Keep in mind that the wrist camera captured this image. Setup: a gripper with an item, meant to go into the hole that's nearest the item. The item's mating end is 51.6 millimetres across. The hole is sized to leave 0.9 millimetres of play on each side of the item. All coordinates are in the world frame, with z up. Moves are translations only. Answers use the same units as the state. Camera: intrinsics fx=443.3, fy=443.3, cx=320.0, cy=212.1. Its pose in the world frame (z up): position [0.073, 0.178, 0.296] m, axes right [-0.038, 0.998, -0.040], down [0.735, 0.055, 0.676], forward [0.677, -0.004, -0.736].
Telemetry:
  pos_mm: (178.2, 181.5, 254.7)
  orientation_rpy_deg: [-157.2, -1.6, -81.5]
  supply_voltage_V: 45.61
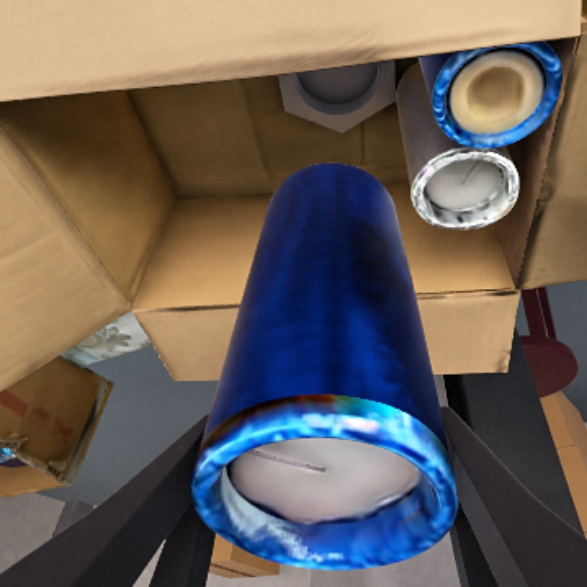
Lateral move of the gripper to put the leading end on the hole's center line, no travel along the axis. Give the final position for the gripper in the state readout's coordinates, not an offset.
(179.1, 181.7, 254.7)
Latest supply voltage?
45.61 V
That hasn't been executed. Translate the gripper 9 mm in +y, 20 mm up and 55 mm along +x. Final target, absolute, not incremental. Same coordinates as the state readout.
(233.2, 190.5, 274.7)
